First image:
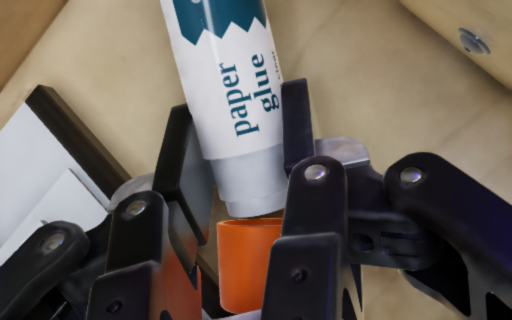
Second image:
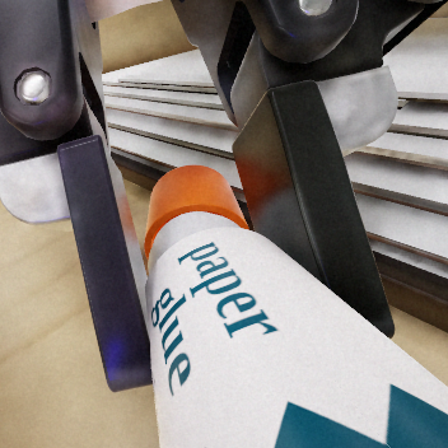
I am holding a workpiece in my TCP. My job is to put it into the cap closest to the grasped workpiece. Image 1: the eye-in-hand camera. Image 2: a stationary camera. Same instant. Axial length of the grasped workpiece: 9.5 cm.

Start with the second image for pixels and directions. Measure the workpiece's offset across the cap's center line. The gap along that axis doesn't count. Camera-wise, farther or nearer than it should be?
Nearer
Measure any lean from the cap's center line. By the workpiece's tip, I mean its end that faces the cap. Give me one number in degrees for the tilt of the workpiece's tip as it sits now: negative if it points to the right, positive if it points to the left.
+10°
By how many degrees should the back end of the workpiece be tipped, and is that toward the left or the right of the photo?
10°, toward the left.
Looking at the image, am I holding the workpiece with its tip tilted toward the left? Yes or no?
Yes
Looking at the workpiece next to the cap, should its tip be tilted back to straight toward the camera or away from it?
Its tip should be tilted back toward the camera.
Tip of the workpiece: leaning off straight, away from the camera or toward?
Away
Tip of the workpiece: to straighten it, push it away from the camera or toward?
Toward
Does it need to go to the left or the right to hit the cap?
right
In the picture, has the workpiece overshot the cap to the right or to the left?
It has overshot to the left.
